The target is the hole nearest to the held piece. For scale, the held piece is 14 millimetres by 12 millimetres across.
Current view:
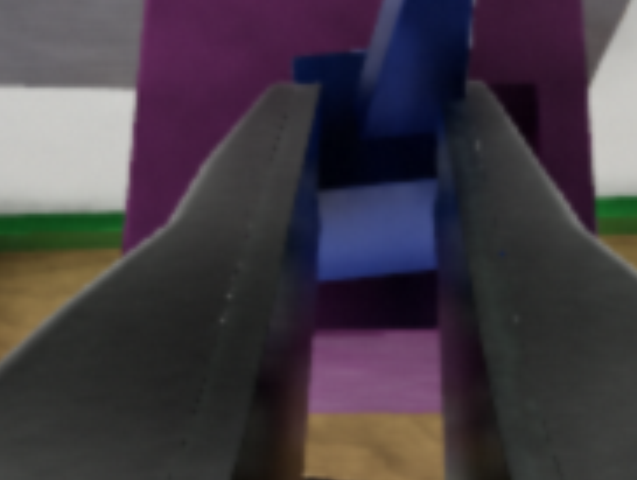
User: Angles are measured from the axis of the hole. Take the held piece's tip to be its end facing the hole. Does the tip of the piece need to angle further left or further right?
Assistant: Further right
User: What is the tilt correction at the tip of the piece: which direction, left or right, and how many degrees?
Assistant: Right, 4°
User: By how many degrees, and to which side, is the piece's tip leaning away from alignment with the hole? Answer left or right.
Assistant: 4 degrees, left
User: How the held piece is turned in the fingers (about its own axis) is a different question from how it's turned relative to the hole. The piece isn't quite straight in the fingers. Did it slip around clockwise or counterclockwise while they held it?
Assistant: It slipped around counterclockwise, 7 degrees.
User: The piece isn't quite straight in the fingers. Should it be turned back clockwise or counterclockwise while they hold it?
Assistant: It should be turned back clockwise, 7 degrees.
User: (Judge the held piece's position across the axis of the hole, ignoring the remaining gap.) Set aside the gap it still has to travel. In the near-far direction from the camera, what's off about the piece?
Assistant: It's too near the camera.
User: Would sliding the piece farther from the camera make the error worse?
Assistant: No
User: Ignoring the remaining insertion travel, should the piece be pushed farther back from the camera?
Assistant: Yes.
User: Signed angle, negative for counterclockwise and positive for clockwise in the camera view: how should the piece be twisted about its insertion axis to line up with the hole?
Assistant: 6°
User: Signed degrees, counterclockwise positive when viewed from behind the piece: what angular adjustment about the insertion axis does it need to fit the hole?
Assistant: -6
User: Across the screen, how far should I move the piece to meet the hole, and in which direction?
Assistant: 8 mm to the right
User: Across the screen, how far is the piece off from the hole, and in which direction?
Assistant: 8 mm to the left
